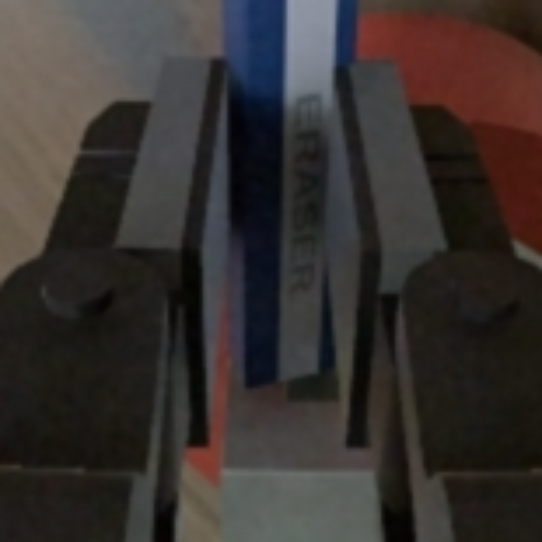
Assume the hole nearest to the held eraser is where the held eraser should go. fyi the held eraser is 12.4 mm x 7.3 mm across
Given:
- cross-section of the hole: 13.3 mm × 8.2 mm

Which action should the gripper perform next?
Tilt the held eraser's back end 2.1° further from the camera, pivoting on its leading end. Twist it 21.5° clockwise, as seen from its back end. Shift the held eraser 7.2 mm to the right. Then guide it straight in.

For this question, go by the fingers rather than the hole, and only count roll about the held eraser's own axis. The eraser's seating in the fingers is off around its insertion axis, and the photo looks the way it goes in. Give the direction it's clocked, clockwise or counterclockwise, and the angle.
counterclockwise, 20.9°

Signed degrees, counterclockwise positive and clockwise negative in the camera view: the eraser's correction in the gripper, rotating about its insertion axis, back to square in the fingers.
-20.9°

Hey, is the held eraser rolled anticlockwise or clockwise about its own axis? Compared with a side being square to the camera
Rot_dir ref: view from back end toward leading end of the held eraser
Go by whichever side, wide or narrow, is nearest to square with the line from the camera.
Anticlockwise
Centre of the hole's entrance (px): (336, 379)
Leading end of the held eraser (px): (280, 362)
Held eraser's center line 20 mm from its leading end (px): (284, 238)
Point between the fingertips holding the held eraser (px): (278, 167)
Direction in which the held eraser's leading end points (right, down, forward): [-0.01, 0.89, 0.45]
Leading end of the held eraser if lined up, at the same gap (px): (337, 364)
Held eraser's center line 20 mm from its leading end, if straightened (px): (283, 234)
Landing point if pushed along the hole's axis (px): (280, 377)
